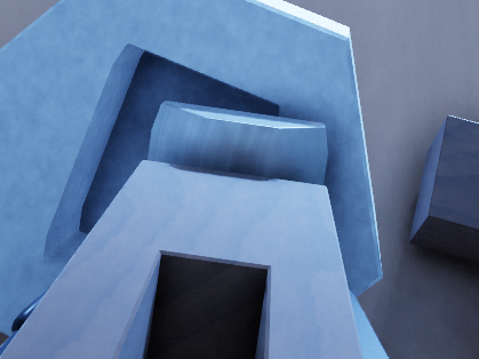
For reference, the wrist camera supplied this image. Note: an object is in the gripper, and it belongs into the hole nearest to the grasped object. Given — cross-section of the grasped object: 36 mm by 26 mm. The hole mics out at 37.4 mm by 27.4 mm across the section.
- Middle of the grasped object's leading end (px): (228, 226)
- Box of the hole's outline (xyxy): [37, 40, 285, 328]
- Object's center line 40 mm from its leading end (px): (205, 339)
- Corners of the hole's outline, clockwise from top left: (121, 40), (285, 107), (196, 328), (37, 259)
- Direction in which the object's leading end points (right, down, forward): [0.00, -0.07, 1.00]
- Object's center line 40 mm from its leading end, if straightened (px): (174, 328)
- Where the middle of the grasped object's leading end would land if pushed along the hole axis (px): (230, 222)
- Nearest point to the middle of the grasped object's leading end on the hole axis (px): (156, 188)

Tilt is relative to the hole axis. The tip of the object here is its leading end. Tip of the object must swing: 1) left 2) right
2

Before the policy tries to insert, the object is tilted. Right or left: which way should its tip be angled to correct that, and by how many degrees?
Right, 4.6 degrees

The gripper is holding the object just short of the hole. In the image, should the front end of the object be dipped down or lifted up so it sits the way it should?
down

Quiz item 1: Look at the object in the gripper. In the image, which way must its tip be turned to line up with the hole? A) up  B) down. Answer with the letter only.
B

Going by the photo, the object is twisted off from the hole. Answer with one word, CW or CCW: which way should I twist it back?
CW

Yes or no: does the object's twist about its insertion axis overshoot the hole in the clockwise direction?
No

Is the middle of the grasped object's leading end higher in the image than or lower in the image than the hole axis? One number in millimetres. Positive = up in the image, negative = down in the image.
-5.7

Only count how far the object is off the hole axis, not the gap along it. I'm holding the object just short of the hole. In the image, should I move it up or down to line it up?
up
